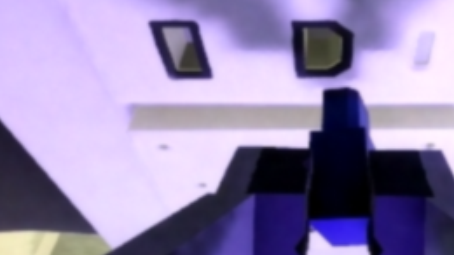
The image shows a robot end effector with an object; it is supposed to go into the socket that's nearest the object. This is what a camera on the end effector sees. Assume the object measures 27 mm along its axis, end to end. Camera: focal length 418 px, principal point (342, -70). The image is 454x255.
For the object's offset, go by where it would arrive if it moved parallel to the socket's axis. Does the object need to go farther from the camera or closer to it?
Closer to the camera, by 4.7 mm.
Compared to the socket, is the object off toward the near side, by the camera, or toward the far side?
Toward the far side, 4.7 mm.
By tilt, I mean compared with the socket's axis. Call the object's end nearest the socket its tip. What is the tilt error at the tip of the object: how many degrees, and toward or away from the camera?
6° toward the camera
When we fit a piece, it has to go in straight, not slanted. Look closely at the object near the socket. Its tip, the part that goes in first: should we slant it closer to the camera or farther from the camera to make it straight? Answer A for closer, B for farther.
B
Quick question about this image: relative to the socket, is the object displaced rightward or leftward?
It's displaced rightward.
